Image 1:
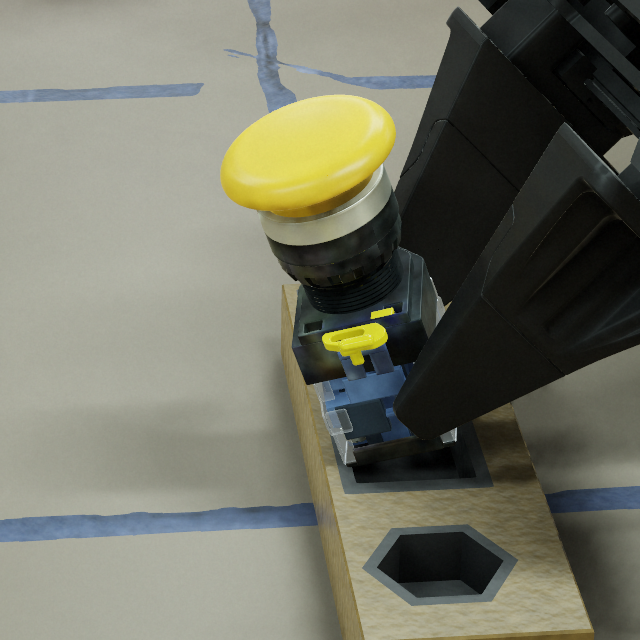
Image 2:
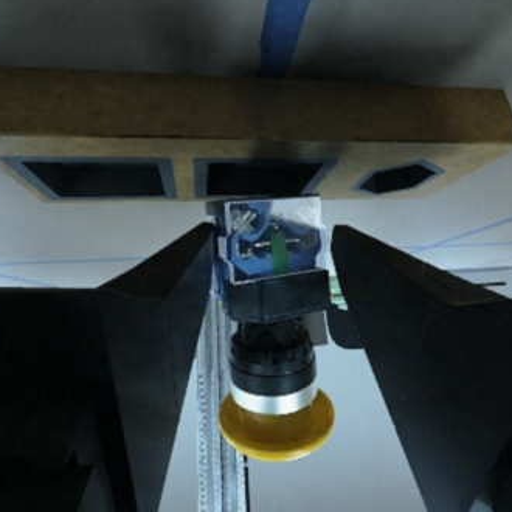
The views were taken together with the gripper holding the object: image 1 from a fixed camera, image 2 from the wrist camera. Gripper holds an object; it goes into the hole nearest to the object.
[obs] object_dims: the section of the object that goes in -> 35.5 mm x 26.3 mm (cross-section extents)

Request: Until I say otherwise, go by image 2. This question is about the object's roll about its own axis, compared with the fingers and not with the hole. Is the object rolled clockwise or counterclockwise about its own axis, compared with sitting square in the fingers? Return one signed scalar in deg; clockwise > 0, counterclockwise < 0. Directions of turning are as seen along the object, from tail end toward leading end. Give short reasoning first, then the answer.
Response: Across its leading end, its midline runs from (211, 200) to (302, 194)
Square in the fingers, that would run from (210, 201) to (308, 194)
So it's rolled about 19° clockwise
So: 19
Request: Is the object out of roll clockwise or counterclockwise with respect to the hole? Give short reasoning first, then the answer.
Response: Across its leading end, its midline runs from (211, 200) to (302, 194)
Matched to the hole, that would run from (210, 201) to (306, 194)
So it's rolled about 11° clockwise
So: clockwise
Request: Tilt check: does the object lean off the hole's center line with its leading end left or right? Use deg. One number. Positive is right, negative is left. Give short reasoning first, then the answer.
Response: Leading end at (259, 197)
50 mm back along its center line: (270, 344)
If it were straight, that would be at (272, 360)
The difference has a component of 1.9 px left
At about 3.2 px/mm, that's 1.9 / 3.2 = 0.6 mm
Its tail end leans asin(0.6 / 50) = 1° that way, so its leading end points right
So: 1
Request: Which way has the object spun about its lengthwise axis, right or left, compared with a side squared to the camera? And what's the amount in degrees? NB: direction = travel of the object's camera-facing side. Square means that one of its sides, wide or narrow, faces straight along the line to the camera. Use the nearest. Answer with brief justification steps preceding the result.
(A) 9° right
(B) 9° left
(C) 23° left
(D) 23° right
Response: Across its leading end, its midline runs from (211, 200) to (302, 194)
Square to the camera, that would run from (210, 201) to (308, 194)
So it's rolled about 23° right
So: D
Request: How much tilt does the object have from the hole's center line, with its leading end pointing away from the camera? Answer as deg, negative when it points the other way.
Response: -19
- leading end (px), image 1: (403, 413)
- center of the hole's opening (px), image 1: (404, 437)
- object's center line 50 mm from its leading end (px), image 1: (338, 237)
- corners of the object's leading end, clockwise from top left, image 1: (352, 381), (460, 358), (458, 447), (344, 471)
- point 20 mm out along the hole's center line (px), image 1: (407, 361)
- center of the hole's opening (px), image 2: (260, 181)
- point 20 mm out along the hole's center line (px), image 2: (264, 237)
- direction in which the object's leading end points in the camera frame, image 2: [-0.07, -1.00, 0.01]
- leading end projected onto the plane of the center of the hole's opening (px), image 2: (258, 181)
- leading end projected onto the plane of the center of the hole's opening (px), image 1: (402, 436)
